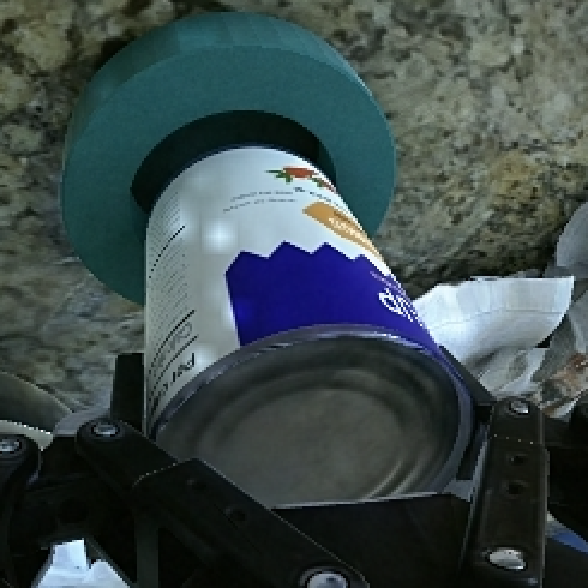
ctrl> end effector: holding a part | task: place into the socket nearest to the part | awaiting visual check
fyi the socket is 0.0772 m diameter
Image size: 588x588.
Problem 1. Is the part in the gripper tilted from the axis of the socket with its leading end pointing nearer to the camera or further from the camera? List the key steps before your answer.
Leading end at [247, 240]
50 mm back along its center line: [270, 316]
If it were straight, that would be at [276, 346]
The difference has a component of 26.2 px nearer to the camera
At about 2.06 px/mm, that's 26.2 / 2.06 = 12.7 mm
Its rear end leans asin(12.7 / 50) = 15° that way, so its leading end points further from the camera
So: further
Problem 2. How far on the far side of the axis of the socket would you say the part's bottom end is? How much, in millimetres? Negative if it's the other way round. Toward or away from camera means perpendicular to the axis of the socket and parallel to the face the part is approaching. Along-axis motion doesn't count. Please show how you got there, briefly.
Leading end at [247, 240], socket at [234, 202]
Gap along the axis ≈ 9.7 mm
Pushed straight in, it lands at [242, 223]
Its miss has a component of 22.4 px further from the camera
Scale that way ≈ 2.07 px/mm
Offset = 22.4 / 2.07 = 10.8 mm
So: 10.8
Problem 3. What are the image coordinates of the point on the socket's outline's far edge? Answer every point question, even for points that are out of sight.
[254, 274]
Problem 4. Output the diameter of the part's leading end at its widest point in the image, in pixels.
204
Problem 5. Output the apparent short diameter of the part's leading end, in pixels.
180
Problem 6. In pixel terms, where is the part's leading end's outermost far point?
[269, 321]
